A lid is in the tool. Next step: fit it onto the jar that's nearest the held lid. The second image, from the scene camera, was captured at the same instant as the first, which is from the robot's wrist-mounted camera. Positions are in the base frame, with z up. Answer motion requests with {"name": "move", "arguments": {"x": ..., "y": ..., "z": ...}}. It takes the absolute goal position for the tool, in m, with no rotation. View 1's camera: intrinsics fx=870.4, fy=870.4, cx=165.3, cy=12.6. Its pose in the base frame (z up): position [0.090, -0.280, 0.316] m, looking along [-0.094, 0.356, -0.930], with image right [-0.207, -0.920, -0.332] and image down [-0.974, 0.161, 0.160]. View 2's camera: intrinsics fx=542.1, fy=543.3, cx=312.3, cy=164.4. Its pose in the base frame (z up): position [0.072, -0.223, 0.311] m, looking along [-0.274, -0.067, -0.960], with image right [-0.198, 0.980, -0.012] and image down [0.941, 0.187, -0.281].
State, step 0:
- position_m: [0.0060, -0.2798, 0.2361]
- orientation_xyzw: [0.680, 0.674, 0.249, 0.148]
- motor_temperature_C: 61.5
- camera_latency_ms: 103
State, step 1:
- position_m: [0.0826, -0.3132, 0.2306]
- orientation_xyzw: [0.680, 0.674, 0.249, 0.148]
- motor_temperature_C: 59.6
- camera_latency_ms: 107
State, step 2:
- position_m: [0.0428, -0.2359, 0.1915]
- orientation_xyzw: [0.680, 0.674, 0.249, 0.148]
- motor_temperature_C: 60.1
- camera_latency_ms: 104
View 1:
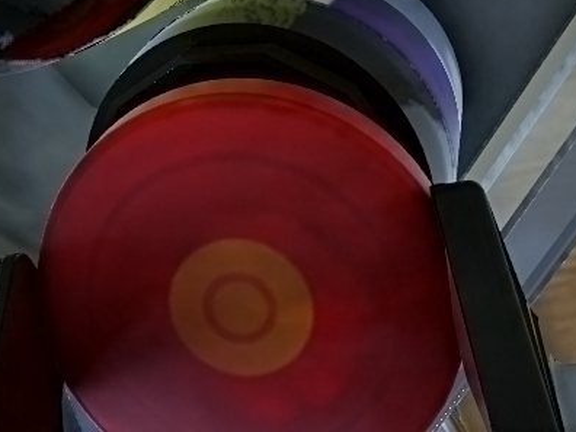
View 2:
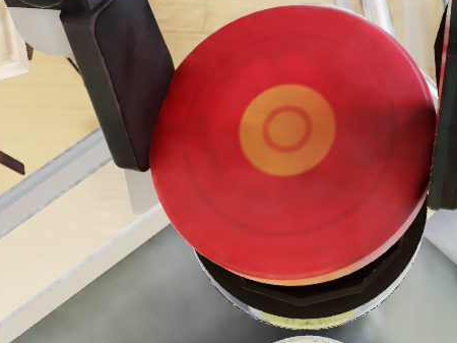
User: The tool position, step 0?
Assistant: [0.0060, -0.2798, 0.2361]
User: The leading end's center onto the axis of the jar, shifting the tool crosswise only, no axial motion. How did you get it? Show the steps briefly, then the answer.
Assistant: Now at [0.0428, -0.2359, 0.1915]
Move by [0.0063, 0.0033, 0.0000]
x: 0.0428 + 0.0063 = 0.0491
y: -0.2359 + 0.0033 = -0.2326
z: 0.1915 + 0.0000 = 0.1915
Answer: {"name": "move", "arguments": {"x": 0.0491, "y": -0.2326, "z": 0.1915}}
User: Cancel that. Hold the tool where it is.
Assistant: {"name": "move", "arguments": {"x": 0.0428, "y": -0.2359, "z": 0.1915}}
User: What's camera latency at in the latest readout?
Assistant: 104 ms
